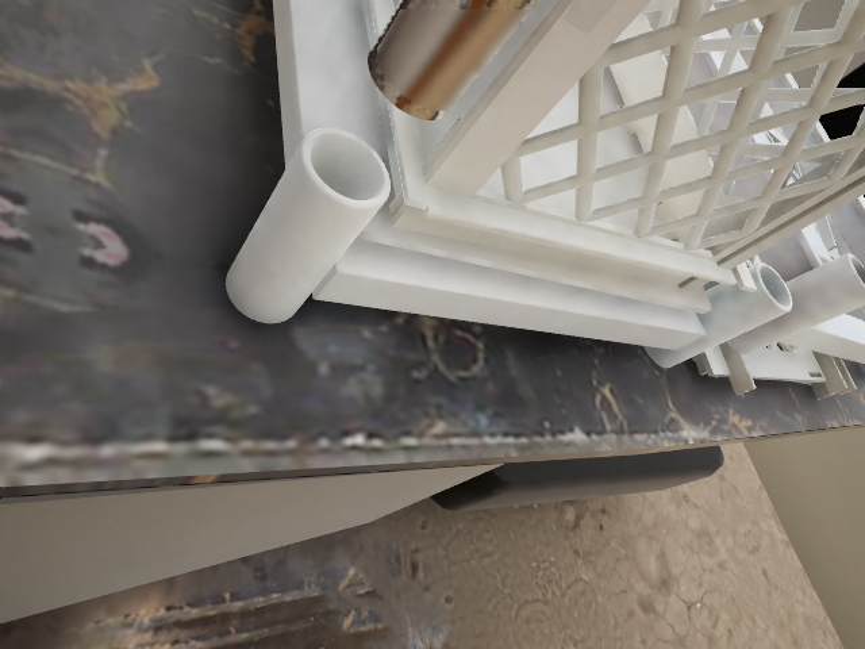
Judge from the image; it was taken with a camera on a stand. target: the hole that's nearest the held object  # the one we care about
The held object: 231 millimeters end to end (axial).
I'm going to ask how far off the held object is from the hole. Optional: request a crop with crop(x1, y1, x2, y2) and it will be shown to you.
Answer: crop(240, 40, 560, 360)
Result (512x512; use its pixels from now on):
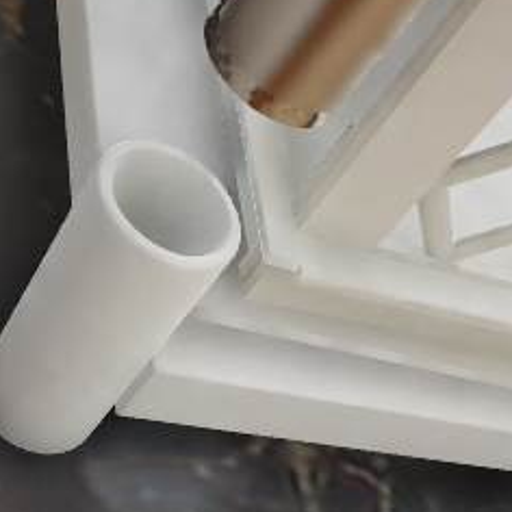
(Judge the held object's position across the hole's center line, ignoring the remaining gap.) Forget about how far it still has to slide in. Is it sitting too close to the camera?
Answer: Yes
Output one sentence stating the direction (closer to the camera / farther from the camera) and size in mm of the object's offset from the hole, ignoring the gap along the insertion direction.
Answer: The object is 6.4 mm closer to the camera.
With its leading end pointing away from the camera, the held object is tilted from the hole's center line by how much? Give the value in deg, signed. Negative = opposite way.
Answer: 3
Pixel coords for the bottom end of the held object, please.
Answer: [272, 65]
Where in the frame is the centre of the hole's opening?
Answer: [173, 201]
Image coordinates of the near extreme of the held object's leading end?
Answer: [245, 104]
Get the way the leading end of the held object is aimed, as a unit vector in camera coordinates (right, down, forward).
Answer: [-0.53, 0.39, 0.75]
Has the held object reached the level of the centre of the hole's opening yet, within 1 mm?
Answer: No
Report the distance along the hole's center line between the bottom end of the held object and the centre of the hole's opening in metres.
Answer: 0.0280 m
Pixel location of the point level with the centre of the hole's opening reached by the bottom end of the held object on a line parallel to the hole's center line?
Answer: [157, 232]
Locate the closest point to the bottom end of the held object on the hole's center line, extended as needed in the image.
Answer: [287, 34]
